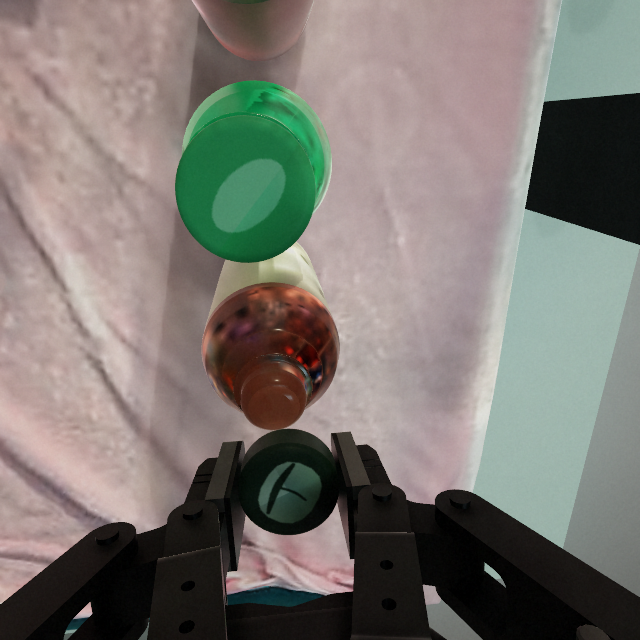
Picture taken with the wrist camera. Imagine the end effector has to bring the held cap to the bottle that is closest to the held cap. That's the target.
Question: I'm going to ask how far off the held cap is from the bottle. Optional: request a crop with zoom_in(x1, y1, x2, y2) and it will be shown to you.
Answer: zoom_in(180, 340, 380, 540)
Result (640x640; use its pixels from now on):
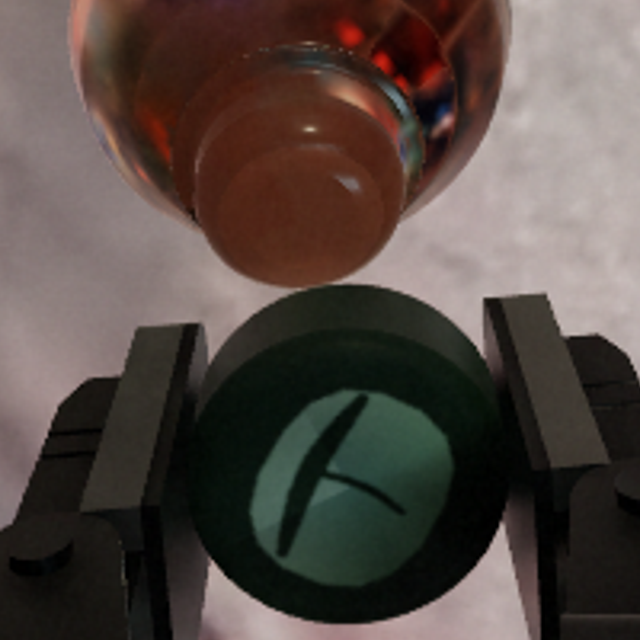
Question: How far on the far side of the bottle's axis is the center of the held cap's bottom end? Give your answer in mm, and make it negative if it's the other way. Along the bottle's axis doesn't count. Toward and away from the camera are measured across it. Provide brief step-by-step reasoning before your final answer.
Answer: Leading end at (350, 414), bottle at (301, 220)
Gap along the axis ≈ 29.1 mm
Pushed straight on, it lands at (339, 248)
Its miss has a component of 30.4 px away from the camera
Scale that way ≈ 6.91 px/mm
Offset = 30.4 / 6.91 = 4.4 mm
Answer: +4.4
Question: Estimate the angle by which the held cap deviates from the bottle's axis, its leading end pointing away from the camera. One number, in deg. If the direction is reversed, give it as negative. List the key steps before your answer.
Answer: Leading end at (350, 414)
10 mm back along its center line: (352, 461)
If it were straight, that would be at (355, 485)
The difference has a component of 21.4 px toward the camera
At about 7.96 px/mm, that's 21.4 / 7.96 = 2.7 mm
Its rear end leans asin(2.7 / 10) = 16° that way, so its leading end points away from the camera
Answer: +16
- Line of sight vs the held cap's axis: 26°
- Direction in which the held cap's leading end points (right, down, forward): [-0.09, -0.13, 0.99]
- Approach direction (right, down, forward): [-0.11, -0.39, 0.91]
